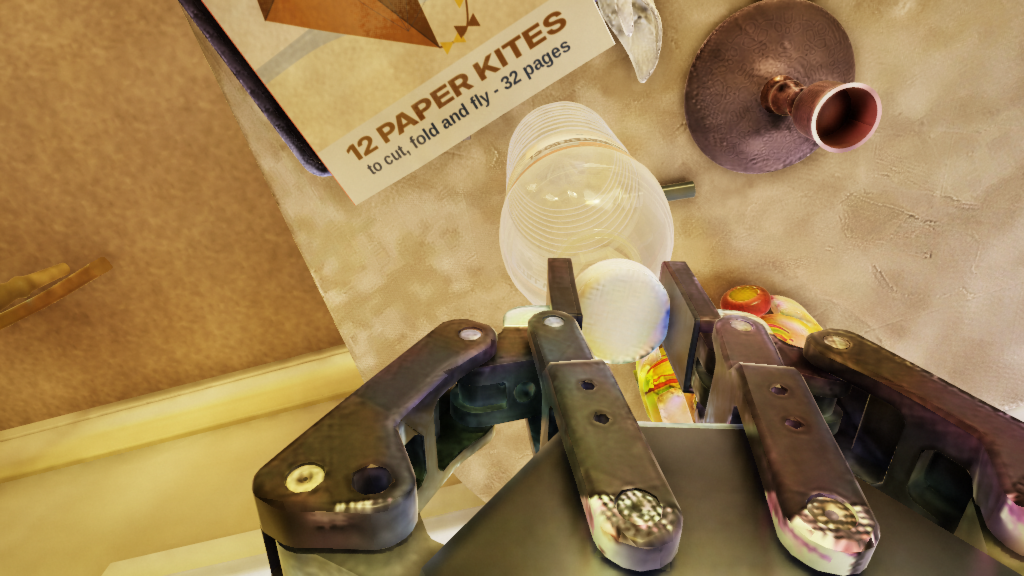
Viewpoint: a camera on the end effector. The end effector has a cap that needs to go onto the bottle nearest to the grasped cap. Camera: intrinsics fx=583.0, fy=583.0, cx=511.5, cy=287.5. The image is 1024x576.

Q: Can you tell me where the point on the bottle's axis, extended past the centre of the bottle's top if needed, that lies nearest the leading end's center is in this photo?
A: x=605, y=303

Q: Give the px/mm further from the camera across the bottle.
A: 2.9

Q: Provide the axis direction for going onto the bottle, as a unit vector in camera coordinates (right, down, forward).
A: [0.01, -0.43, 0.90]

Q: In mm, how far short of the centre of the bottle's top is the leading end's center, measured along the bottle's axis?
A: 8.3 mm

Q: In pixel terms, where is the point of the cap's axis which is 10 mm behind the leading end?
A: x=620, y=317

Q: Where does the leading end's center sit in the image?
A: x=615, y=306

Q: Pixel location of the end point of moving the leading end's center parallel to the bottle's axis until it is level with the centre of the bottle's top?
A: x=610, y=293

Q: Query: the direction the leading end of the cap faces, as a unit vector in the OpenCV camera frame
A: [0.01, -0.29, 0.96]

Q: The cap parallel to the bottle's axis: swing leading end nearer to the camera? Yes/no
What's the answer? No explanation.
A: yes

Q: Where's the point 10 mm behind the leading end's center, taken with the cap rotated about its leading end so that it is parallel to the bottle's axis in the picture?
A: x=620, y=323

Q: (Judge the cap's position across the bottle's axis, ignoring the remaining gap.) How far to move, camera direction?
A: 1.9 mm toward the camera.

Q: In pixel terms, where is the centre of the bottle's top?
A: x=601, y=291

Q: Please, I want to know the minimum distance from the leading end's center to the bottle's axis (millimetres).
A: 3.0
